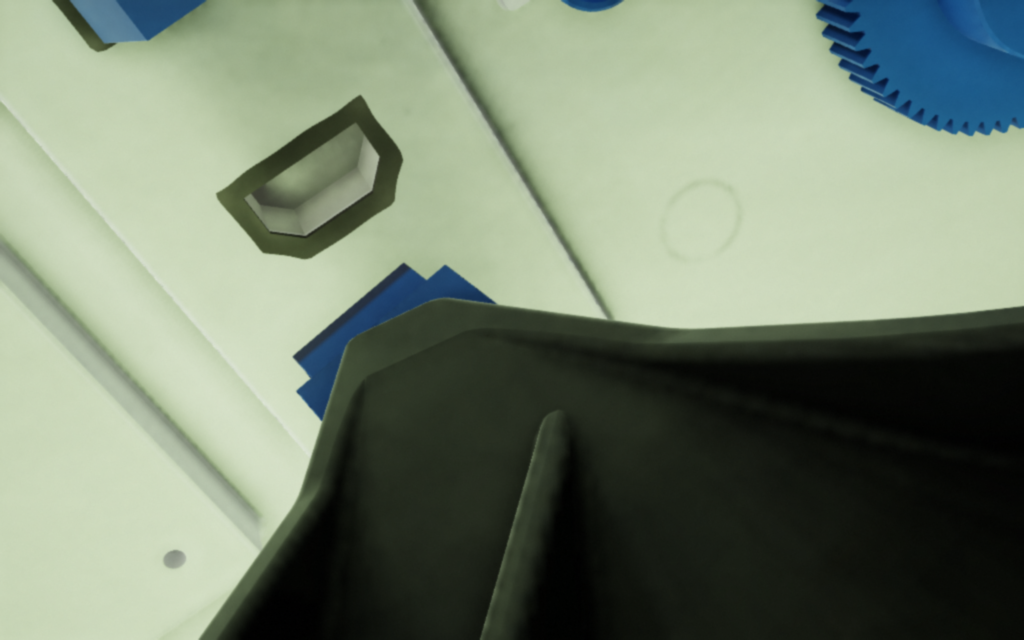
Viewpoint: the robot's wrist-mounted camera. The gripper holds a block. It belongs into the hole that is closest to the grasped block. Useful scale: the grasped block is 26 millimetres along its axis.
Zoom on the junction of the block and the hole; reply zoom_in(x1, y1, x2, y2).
zoom_in(180, 60, 570, 450)
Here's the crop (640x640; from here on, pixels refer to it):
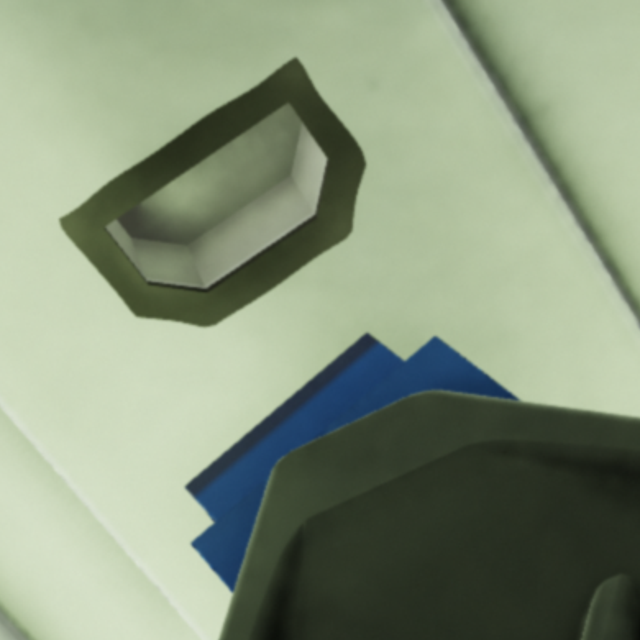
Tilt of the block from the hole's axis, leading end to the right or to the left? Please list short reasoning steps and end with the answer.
Leading end at [307, 447]
10 mm back along its center line: [361, 498]
If it were straight, that would be at [337, 511]
The difference has a component of 27.4 px to the right
At about 14.9 px/mm, that's 27.4 / 14.9 = 1.8 mm
Its rear end leans asin(1.8 / 10) = 10° that way, so its leading end points to the left
Answer: left
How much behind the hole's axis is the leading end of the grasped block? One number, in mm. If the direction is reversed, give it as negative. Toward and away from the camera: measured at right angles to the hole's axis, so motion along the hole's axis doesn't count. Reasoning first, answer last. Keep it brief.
Leading end at [307, 447], hole at [229, 210]
Gap along the axis ≈ 31.8 mm
Pushed straight in, it lands at [232, 285]
Its miss has a component of 68.9 px away from the viewer
Scale that way ≈ 11.04 px/mm
Offset = 68.9 / 11.04 = 6.2 mm
Answer: +6.2
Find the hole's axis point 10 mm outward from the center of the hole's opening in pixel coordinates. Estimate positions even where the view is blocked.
[250, 252]
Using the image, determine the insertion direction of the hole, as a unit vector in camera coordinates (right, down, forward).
[-0.30, -0.42, 0.85]
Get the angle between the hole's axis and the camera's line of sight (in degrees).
22°
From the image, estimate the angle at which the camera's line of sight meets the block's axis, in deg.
30°
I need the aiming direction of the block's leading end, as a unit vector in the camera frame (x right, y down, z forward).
[-0.46, -0.34, 0.82]
